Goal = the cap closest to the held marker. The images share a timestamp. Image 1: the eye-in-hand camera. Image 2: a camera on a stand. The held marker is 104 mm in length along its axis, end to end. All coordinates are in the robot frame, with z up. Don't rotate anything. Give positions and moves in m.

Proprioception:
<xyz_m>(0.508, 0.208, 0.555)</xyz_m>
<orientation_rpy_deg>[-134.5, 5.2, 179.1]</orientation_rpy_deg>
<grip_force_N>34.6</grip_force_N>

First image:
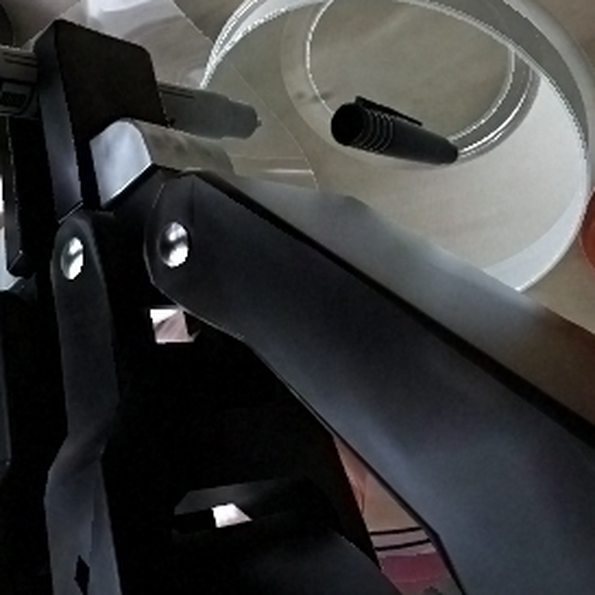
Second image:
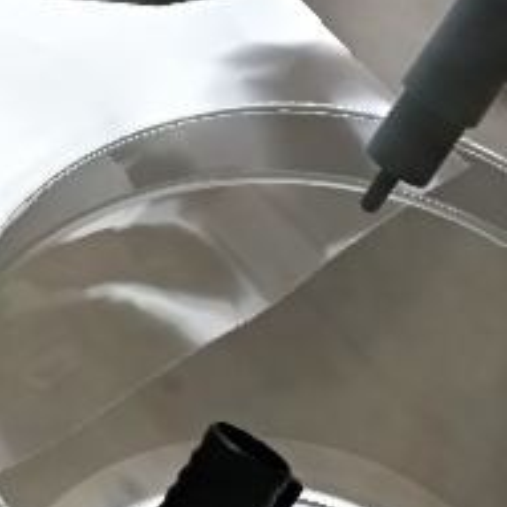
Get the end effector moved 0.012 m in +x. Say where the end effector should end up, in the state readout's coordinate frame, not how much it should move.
(0.520, 0.208, 0.555)
